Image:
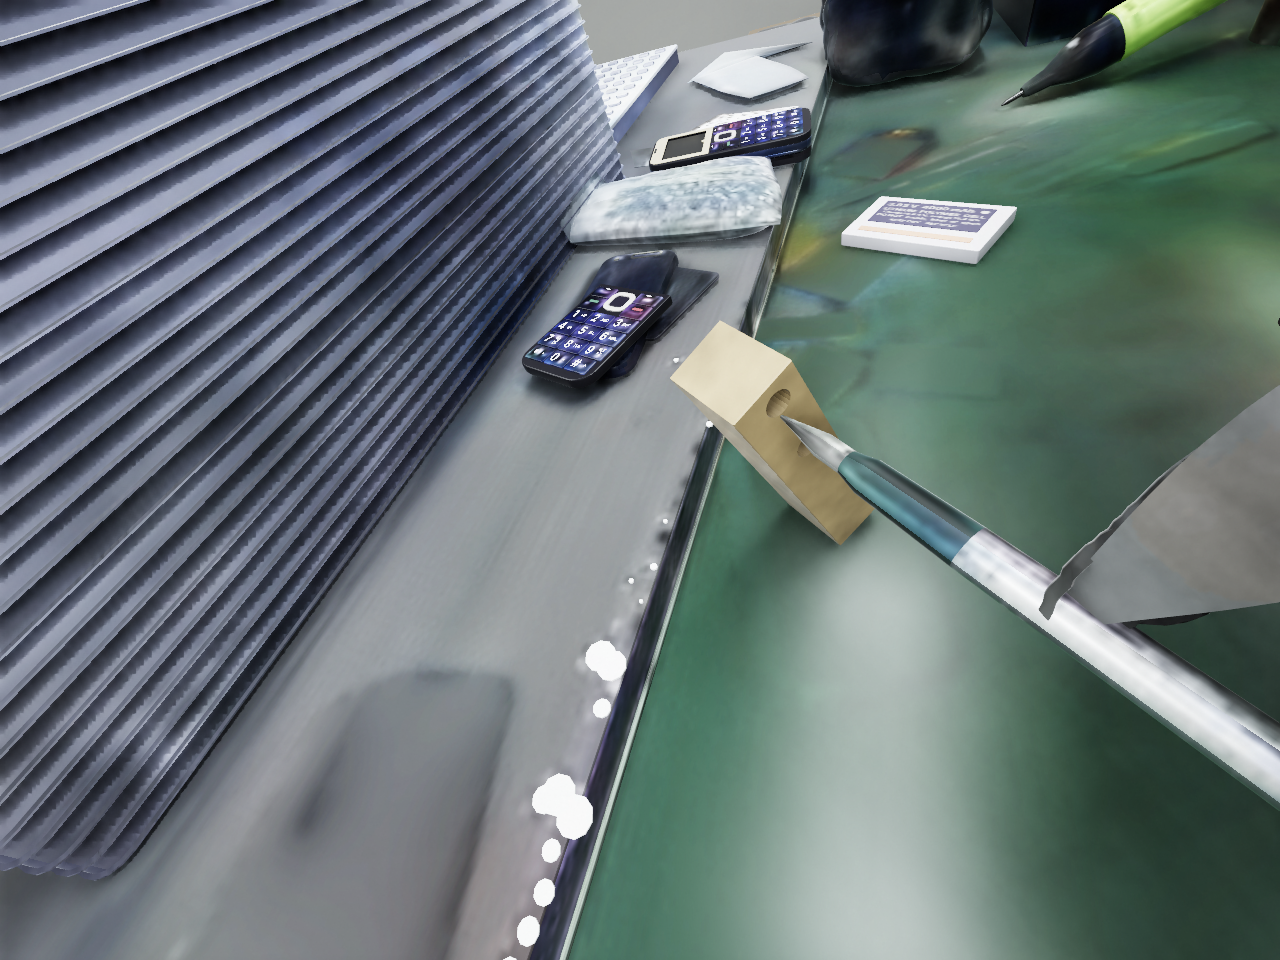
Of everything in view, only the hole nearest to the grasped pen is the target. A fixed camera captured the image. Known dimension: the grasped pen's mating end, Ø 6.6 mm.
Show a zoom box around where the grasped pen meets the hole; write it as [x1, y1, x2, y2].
[750, 350, 890, 490]
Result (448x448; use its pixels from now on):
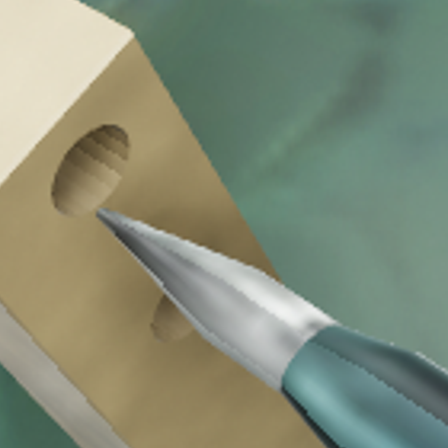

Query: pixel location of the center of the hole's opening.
(91, 171)

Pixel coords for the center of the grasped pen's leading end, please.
(100, 211)

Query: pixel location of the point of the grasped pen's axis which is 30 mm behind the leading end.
(392, 417)

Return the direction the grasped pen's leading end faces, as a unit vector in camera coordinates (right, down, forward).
[-0.56, -0.58, 0.60]

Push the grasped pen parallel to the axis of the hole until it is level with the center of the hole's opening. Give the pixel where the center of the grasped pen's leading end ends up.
(84, 201)

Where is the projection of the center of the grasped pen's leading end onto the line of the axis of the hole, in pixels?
(107, 181)

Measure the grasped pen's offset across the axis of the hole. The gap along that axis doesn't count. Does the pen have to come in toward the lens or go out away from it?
in

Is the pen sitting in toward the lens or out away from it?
out

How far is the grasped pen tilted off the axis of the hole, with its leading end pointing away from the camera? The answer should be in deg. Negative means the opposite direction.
-5

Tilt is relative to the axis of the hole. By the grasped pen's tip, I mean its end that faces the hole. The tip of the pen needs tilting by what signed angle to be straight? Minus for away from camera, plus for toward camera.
-5°

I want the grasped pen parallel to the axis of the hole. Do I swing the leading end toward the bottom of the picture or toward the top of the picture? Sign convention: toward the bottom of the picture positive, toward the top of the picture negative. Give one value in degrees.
+1

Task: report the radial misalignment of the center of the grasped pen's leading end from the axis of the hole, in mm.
2.9 mm
